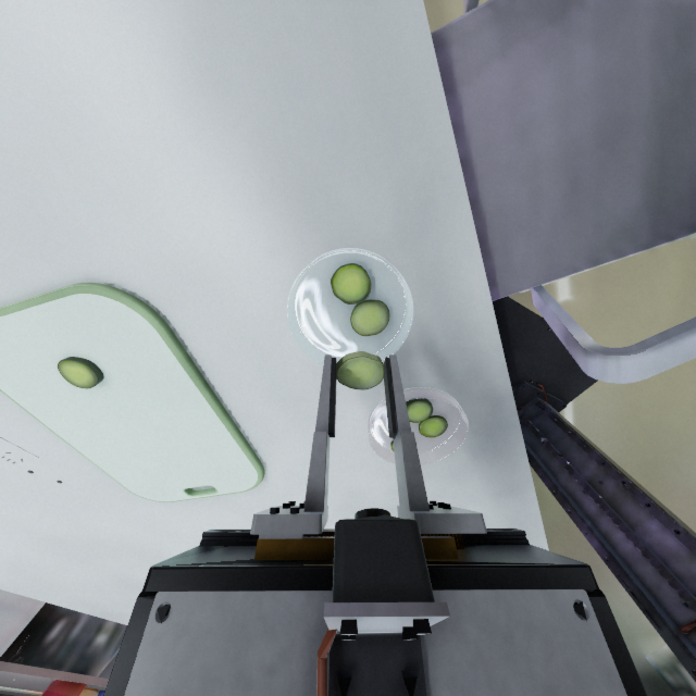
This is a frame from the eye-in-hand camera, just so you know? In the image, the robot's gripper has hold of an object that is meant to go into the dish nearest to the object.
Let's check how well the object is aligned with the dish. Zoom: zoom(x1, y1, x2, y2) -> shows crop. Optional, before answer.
zoom(150, 180, 460, 490)
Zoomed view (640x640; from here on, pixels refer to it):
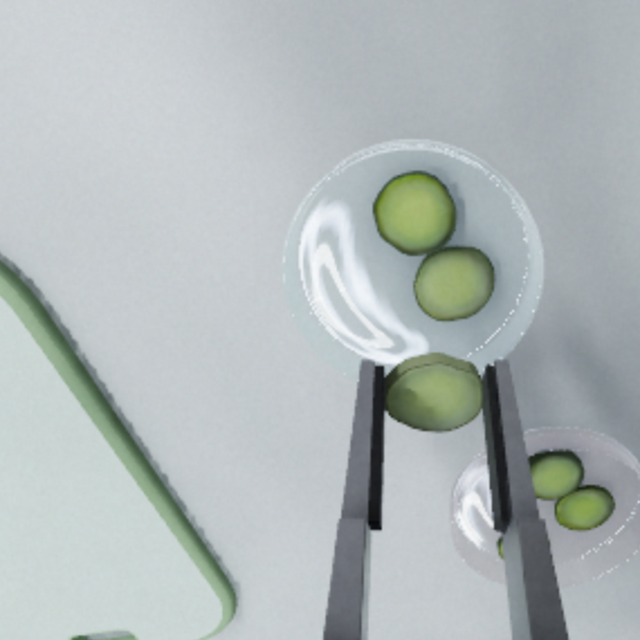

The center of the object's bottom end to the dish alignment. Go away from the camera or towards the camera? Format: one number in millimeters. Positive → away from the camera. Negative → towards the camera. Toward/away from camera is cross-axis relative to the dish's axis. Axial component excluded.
-21.4

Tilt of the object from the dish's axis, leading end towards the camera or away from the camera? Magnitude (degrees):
10 degrees towards

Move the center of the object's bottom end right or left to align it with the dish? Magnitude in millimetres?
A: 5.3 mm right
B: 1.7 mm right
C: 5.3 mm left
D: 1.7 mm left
C
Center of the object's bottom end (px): [432, 388]
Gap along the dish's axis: 37.2 mm
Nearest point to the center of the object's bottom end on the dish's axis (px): [412, 329]
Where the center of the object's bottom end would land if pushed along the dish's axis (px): [428, 335]
